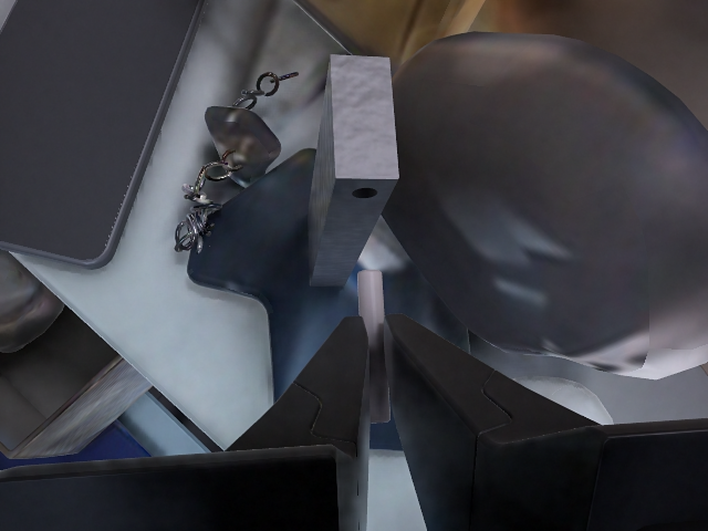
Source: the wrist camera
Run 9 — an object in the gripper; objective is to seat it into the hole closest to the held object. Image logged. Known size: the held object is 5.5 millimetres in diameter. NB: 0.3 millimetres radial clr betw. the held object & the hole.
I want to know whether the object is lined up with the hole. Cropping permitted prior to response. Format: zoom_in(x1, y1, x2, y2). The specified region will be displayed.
zoom_in(240, 130, 510, 400)
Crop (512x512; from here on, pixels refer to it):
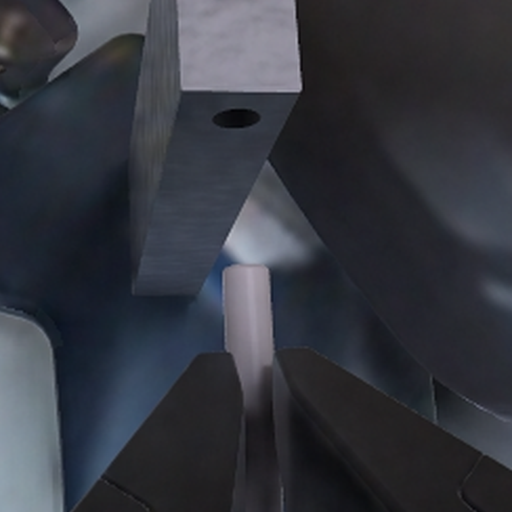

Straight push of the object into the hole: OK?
Not yet. Tilt the object's rear end 4 degrees closer to the camera, pivoting on its leading end. Move the object 1.7 mm farther from the camera. Then slide it straight in.

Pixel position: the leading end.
[245, 267]

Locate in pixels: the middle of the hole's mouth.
[236, 118]

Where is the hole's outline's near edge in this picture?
[235, 108]

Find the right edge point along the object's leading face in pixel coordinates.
[268, 265]

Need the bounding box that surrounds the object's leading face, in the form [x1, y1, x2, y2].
[222, 262, 268, 271]

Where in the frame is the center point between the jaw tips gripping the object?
[246, 394]

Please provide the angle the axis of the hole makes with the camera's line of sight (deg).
66 degrees

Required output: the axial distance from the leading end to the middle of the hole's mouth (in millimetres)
19.9 mm

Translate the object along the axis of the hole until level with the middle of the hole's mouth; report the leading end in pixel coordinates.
[236, 113]

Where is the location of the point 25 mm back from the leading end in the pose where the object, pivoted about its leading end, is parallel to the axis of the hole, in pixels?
[257, 481]

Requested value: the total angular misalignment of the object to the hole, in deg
4 degrees
